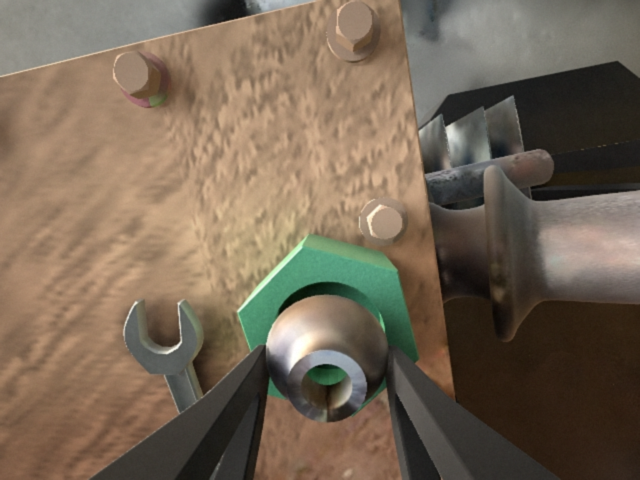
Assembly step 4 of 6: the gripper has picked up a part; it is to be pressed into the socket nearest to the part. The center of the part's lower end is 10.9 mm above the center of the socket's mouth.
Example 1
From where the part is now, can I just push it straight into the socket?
Yes. It's lined up and straight, so slide it straight in.
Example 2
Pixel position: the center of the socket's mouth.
(328, 335)
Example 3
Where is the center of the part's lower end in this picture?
(326, 349)
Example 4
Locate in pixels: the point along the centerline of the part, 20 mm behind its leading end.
(326, 386)
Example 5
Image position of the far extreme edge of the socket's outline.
(326, 387)
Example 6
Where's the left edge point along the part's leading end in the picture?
(268, 346)
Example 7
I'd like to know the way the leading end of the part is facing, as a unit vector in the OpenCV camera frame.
[0.03, -0.17, 0.98]
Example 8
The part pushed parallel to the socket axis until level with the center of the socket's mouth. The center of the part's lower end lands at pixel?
(327, 334)
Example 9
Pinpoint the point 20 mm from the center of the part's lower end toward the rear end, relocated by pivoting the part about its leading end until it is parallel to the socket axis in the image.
(325, 385)
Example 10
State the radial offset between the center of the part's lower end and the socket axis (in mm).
0.6 mm
